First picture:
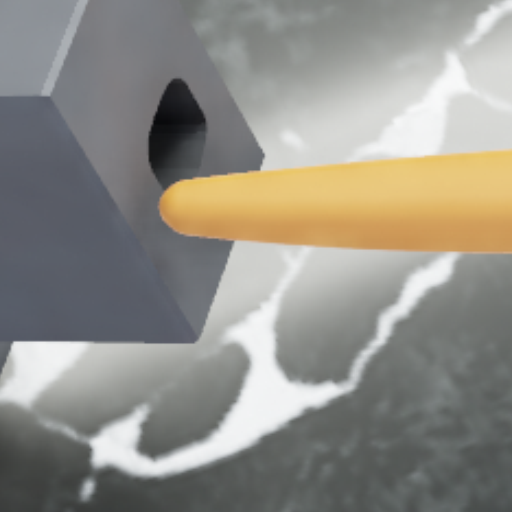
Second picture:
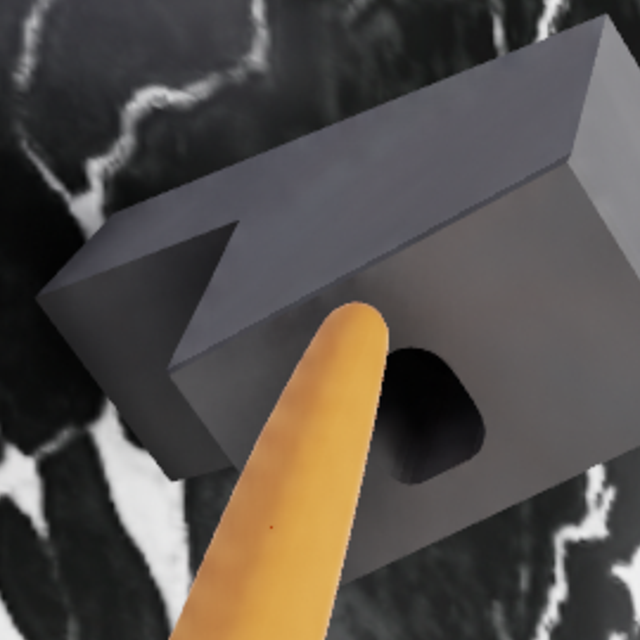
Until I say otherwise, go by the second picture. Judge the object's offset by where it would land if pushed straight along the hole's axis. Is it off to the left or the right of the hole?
left

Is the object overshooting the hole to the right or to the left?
left

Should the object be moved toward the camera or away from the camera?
away from the camera

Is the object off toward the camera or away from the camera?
toward the camera

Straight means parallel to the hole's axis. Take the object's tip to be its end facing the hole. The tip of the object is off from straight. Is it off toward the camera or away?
toward

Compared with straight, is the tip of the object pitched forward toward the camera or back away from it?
The tip is pitched forward toward the camera.

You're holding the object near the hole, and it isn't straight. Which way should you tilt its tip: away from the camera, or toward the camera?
away
